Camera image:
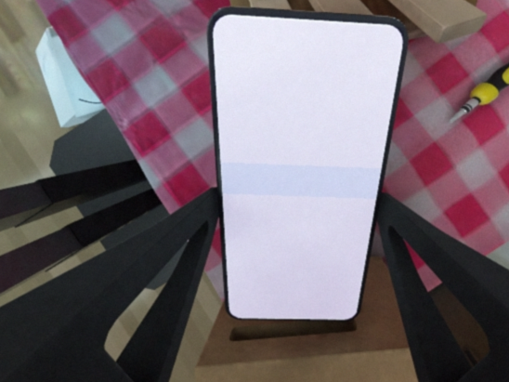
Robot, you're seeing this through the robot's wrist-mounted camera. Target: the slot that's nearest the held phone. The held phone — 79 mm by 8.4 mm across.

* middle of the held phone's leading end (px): x=293, y=314
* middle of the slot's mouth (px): x=293, y=329
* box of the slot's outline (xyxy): [230, 317, 357, 340]
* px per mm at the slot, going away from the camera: 1.5
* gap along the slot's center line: 16 mm
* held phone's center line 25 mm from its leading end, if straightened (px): x=290, y=273
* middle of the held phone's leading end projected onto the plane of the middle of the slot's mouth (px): x=294, y=340

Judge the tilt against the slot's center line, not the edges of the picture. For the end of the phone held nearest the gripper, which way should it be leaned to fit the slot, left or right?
left

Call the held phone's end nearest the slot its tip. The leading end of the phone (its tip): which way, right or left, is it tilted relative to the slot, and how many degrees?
Left, 5°

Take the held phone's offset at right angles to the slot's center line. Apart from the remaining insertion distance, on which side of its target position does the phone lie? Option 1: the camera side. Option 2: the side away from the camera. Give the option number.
1

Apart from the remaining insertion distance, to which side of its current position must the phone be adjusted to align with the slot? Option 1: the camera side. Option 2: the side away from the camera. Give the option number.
2

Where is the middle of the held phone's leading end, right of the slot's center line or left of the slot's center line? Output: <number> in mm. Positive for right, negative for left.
0

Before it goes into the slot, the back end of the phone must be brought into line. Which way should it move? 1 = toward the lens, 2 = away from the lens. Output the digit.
2
